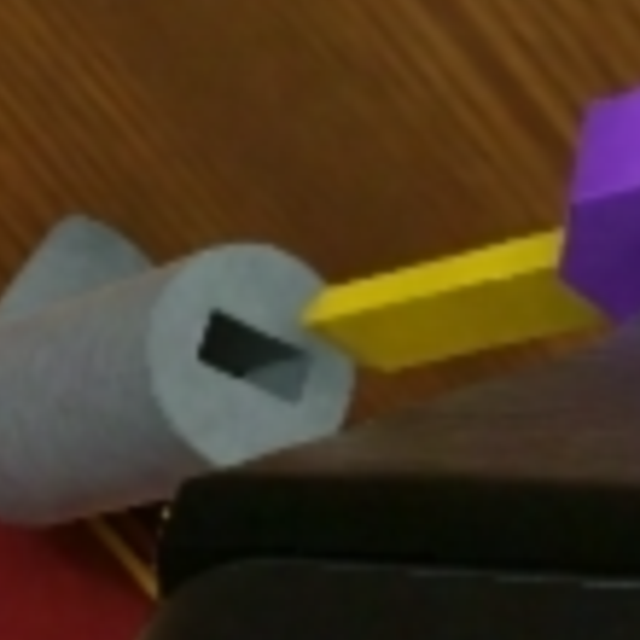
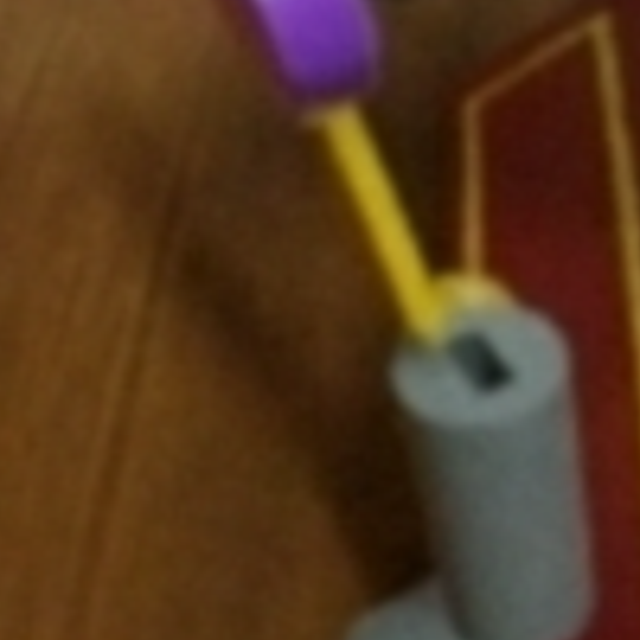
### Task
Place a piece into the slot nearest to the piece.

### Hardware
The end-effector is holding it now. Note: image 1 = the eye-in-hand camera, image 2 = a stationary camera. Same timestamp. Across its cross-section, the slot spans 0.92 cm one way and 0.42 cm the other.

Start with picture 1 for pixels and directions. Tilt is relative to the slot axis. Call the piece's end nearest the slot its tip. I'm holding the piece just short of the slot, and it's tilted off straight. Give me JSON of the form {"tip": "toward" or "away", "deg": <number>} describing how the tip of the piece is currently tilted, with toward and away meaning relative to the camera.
{"tip": "toward", "deg": 14}

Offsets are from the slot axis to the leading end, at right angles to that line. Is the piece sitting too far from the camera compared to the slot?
Yes

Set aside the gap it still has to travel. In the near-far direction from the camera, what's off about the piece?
It's too far from the camera.

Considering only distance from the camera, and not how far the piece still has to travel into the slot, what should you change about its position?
Move it closer to the camera
